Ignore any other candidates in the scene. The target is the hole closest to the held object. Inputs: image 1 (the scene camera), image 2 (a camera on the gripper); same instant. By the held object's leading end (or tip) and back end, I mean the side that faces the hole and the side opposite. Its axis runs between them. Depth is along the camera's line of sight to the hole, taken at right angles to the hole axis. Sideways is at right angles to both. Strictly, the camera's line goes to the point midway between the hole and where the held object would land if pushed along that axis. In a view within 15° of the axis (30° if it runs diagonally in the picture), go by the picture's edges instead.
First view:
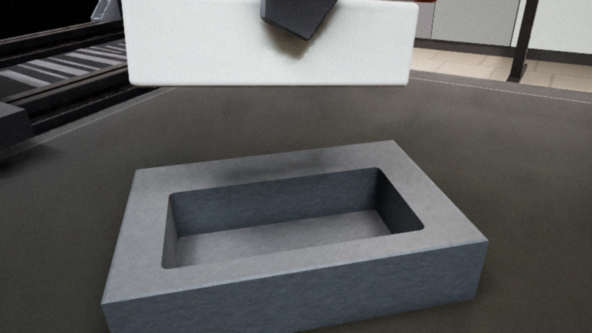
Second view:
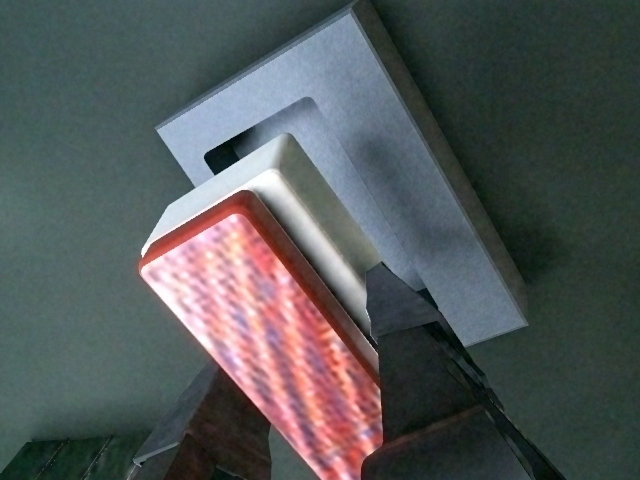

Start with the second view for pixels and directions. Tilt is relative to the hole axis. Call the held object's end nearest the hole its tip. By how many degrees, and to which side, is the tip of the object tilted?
8° to the left
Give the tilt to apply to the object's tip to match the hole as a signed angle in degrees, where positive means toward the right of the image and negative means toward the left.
+8°
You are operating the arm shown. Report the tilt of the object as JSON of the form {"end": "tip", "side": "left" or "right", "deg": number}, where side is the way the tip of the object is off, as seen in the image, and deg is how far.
{"end": "tip", "side": "left", "deg": 8}
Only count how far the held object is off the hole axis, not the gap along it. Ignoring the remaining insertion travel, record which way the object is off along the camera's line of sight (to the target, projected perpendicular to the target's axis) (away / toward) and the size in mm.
Toward, 9.5 mm
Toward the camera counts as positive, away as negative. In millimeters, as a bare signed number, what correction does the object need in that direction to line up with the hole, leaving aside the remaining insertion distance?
-9.5
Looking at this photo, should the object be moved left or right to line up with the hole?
It should be moved left.
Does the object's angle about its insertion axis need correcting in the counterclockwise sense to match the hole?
No.
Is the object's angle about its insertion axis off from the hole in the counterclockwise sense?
Yes.
